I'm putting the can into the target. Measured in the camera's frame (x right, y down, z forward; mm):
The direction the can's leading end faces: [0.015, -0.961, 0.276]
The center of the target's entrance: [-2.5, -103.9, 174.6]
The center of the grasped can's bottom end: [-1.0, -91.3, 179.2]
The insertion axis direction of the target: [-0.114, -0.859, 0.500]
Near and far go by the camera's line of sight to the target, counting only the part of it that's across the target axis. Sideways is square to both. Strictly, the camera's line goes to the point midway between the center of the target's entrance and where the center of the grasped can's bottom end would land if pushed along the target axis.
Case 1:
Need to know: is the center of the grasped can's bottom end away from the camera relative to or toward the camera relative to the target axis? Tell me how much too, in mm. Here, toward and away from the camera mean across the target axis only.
Away, 10.3 mm

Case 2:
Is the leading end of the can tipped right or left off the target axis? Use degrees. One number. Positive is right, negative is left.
9.5

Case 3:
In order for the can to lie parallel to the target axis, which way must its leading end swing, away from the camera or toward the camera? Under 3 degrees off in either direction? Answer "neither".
Away
